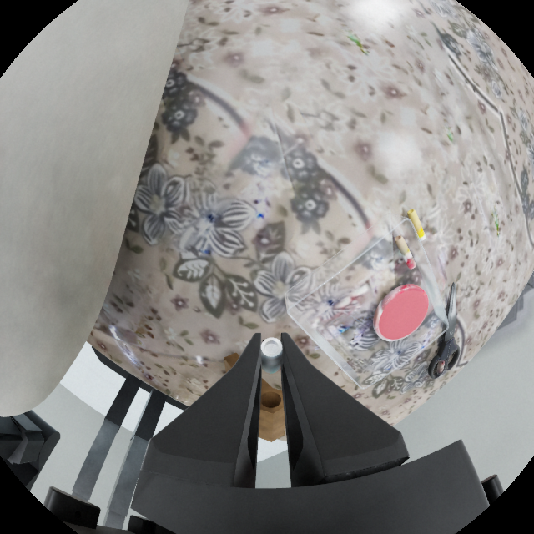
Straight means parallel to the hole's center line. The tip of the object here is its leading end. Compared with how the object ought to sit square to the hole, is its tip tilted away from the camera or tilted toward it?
Away from the camera

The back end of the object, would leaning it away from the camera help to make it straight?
Yes

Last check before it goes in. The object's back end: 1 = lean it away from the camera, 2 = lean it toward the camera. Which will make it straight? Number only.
1

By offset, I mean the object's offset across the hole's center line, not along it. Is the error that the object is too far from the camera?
Yes
